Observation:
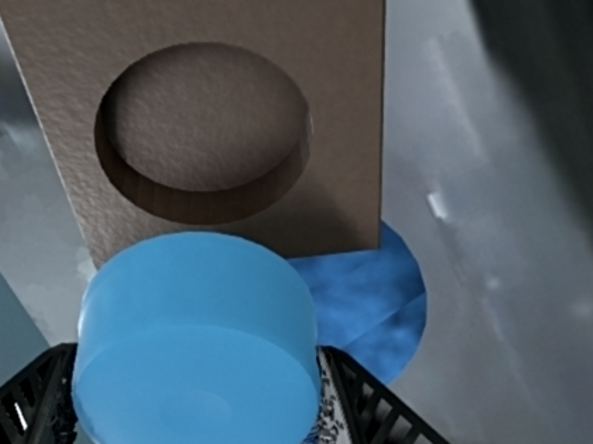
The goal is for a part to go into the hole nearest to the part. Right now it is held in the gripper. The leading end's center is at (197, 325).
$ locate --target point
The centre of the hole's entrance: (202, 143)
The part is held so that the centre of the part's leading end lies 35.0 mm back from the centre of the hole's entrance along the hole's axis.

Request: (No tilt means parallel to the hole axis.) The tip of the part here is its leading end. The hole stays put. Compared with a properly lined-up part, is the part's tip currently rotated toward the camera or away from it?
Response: The tip is rotated 5° away from the camera.
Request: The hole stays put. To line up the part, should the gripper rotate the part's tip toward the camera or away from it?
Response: Rotate the tip 5° toward the camera.
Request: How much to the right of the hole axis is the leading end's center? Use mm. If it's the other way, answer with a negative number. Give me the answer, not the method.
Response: 0
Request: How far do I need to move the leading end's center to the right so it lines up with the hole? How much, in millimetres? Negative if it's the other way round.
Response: 0
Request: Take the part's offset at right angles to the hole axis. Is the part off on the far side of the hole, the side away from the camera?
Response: Yes
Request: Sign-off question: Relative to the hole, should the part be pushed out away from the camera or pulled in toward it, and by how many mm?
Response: In toward the camera, 6 mm
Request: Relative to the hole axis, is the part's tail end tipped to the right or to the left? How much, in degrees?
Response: 0 deg
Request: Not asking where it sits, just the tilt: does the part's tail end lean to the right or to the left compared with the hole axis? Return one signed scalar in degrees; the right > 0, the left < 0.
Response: 0
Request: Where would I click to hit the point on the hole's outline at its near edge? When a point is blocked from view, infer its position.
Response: (204, 41)
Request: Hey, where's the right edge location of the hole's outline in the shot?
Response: (312, 145)
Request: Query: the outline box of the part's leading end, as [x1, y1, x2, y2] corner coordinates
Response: [81, 232, 314, 399]
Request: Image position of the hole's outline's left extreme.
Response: (93, 142)
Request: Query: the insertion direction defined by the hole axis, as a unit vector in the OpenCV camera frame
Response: [0.03, -0.76, 0.65]
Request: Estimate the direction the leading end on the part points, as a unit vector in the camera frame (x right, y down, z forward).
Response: [0.04, -0.70, 0.71]
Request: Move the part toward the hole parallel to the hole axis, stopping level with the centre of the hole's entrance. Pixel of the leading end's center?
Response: (200, 171)
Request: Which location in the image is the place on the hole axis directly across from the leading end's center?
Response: (200, 297)
